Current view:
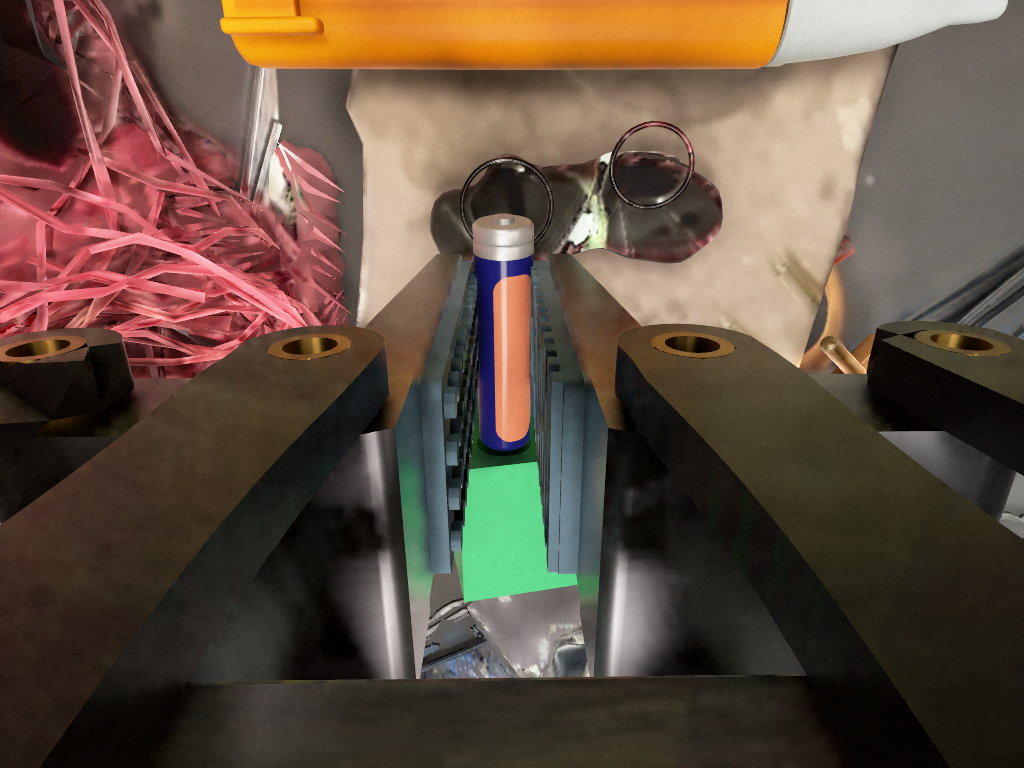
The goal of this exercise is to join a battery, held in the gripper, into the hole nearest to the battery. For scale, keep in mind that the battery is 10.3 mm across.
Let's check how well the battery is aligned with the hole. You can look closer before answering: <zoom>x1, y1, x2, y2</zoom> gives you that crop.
<zoom>400, 200, 710, 510</zoom>
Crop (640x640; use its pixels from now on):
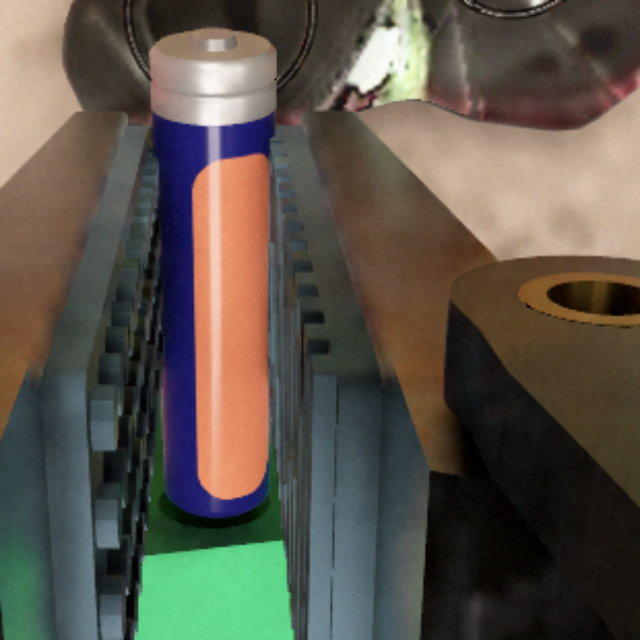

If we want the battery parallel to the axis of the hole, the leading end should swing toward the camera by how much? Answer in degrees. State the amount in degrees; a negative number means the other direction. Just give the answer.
8

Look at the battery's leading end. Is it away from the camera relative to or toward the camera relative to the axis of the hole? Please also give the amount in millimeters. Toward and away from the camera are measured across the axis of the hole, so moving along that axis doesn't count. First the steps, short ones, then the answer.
Leading end at [217, 490], hole at [214, 501]
Gap along the axis ≈ 2.4 mm
Pushed straight in, it lands at [217, 512]
Its miss has a component of 11.0 px toward the camera
Scale that way ≈ 4.71 px/mm
Offset = 11.0 / 4.71 = 2.3 mm
Answer: toward, 2.3 mm

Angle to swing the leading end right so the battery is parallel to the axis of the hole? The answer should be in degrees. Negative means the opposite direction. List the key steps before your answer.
Leading end at [217, 490]
30 mm back along its center line: [214, 201]
If it were straight, that would be at [213, 187]
The difference has a component of 0.4 px right
At about 11.45 px/mm, that's 0.4 / 11.45 = 0.0 mm
Its rear end leans asin(0.0 / 30) = 0° that way
Answer: 0

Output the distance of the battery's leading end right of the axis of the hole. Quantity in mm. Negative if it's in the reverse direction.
0.3

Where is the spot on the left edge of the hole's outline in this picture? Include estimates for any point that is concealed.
[157, 502]

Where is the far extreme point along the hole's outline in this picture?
[214, 476]

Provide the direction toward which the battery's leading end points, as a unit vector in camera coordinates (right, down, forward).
[0.00, 0.87, 0.50]

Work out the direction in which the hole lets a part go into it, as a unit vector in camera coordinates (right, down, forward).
[0.01, 0.93, 0.37]

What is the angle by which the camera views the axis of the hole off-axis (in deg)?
63°

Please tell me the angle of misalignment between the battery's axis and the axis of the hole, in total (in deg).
8°
